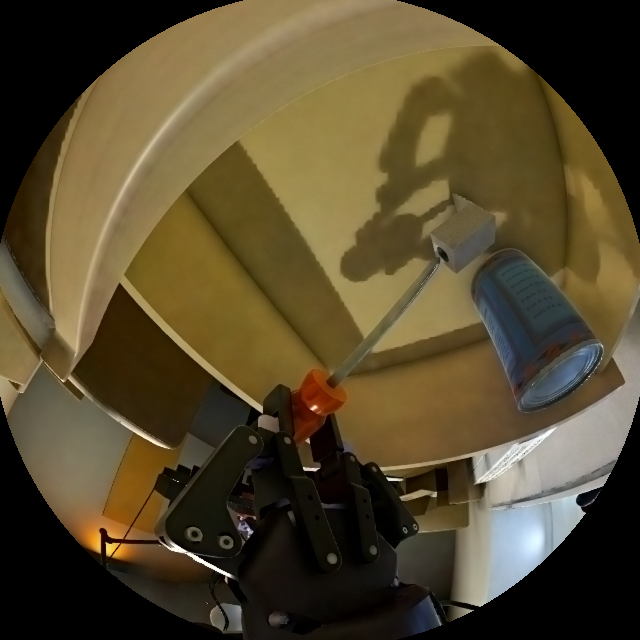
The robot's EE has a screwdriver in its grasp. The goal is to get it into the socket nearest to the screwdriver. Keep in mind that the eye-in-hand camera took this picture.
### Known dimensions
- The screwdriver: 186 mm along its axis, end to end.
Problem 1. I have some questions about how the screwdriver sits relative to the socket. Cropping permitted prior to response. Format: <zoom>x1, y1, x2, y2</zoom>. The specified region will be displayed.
<zoom>360, 210, 460, 310</zoom>
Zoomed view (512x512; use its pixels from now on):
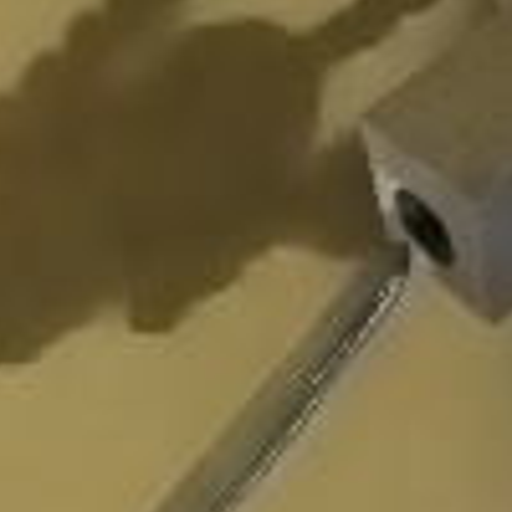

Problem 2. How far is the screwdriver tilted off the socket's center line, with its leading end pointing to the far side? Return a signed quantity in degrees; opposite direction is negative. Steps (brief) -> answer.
If it were straight, the screwdriver would be seen about 68° from end-on
It's seen about 68° from end-on
Its tail end leans 68 - 68 = 0°
Final answer: 0

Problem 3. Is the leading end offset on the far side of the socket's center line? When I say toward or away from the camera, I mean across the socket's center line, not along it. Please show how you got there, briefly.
Leading end at (407, 244), socket at (424, 228)
Gap along the axis ≈ 1.3 mm
Pushed straight in, it lands at (415, 238)
Its miss has a component of 13.0 px to the far side
Scale that way ≈ 3.19 px/mm
Offset = 13.0 / 3.19 = 4.1 mm
Final answer: yes

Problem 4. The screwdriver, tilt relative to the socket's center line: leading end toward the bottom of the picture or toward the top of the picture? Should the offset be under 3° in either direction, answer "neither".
up

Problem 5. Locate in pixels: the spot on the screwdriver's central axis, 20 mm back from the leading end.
(307, 372)

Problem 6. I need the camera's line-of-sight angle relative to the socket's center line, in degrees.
67

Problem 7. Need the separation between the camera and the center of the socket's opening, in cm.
13.7 cm

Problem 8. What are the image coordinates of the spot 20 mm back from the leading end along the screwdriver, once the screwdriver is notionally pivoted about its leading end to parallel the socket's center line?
(278, 341)

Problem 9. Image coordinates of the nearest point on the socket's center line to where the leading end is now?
(416, 234)

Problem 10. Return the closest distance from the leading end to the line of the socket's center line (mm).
4.1
